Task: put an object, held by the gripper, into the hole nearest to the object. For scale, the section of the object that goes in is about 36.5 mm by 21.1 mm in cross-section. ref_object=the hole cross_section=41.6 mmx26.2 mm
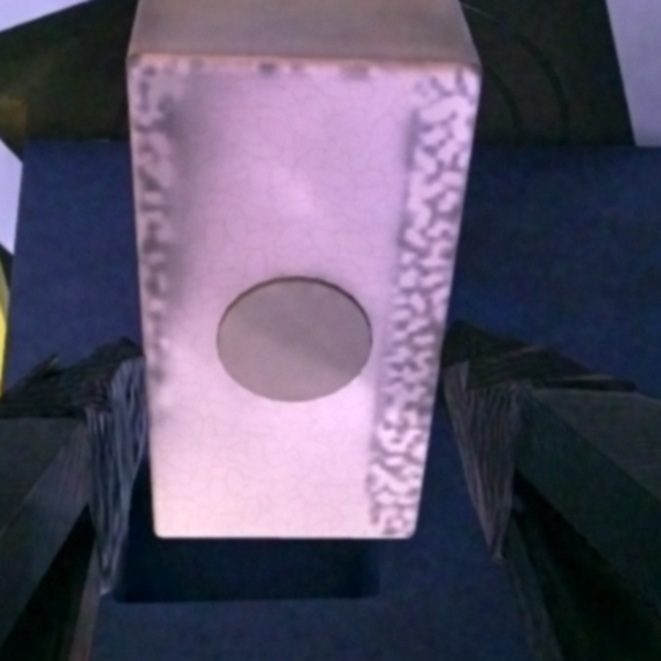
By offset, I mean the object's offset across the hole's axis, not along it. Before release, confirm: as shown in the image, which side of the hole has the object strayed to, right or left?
Right

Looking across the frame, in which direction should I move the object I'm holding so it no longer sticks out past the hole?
To the left.

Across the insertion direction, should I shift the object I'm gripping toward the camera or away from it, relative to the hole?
I should shift it away from the camera.

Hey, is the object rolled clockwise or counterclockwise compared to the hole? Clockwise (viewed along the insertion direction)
clockwise

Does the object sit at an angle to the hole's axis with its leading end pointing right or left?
right

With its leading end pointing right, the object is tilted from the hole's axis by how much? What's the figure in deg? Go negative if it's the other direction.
2.4

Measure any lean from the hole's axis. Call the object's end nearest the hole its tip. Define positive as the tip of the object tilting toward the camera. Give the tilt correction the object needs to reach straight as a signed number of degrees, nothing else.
-21.5

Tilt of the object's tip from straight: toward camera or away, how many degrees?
Toward, 21.5°

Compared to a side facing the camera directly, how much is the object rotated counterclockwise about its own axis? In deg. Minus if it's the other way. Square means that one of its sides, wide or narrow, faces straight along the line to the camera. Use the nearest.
2.6
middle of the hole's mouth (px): (246, 520)
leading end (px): (284, 487)
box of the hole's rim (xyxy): [112, 445, 381, 603]
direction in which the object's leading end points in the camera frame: [-0.05, 0.78, 0.62]
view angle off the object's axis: 44.9 degrees
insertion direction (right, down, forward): [-0.08, 0.50, 0.87]

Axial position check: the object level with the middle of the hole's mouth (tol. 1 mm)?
no
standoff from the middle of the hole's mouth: 17.8 mm
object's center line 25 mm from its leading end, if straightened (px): (293, 409)
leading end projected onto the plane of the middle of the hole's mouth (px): (279, 531)
